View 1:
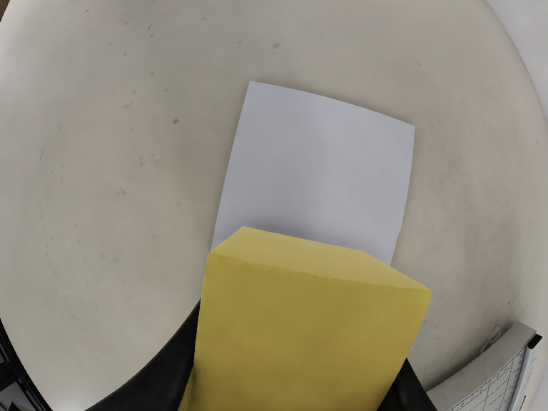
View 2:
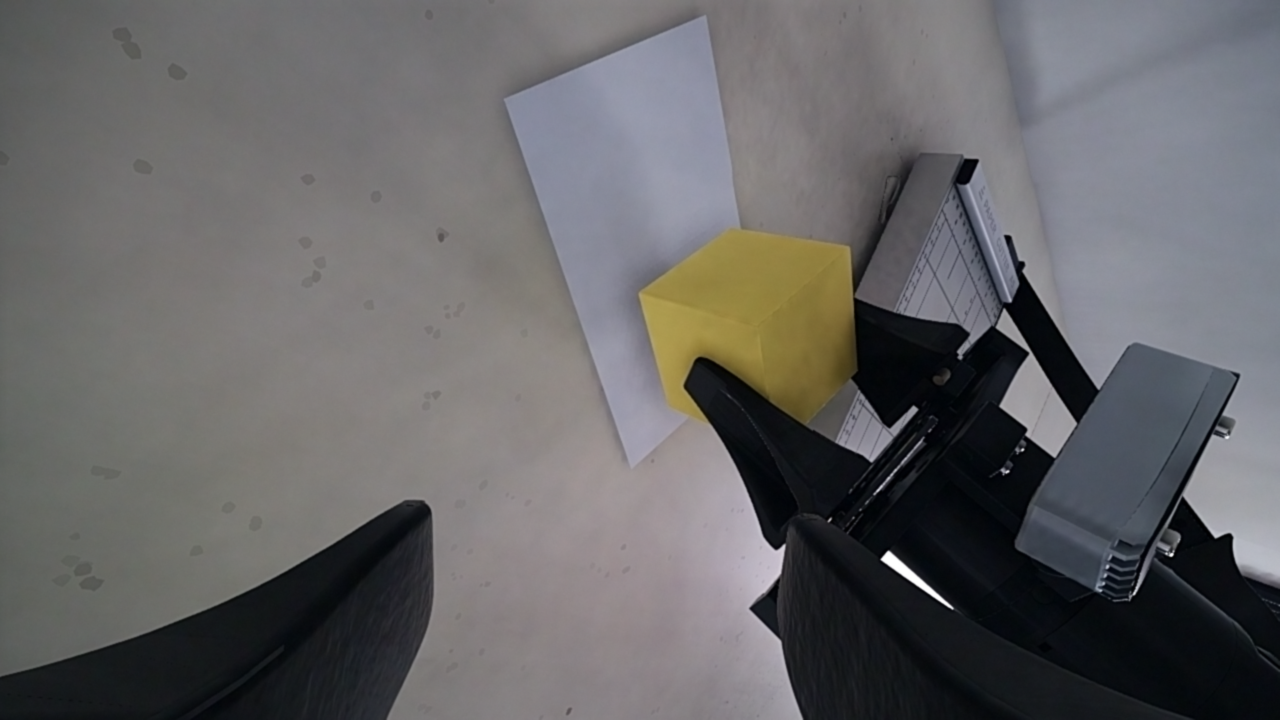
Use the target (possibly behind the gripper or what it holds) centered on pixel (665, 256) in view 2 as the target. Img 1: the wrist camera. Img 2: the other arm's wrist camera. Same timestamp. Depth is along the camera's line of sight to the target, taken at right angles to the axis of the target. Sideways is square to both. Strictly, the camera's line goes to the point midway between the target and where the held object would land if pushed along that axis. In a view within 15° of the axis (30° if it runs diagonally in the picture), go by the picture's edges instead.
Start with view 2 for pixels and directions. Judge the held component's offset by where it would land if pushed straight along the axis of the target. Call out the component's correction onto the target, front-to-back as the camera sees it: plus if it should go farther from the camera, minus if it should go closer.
-9.8 mm
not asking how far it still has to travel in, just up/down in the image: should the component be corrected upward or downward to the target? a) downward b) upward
b
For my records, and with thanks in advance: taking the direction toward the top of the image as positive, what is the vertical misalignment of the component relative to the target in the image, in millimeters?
-22.6 mm
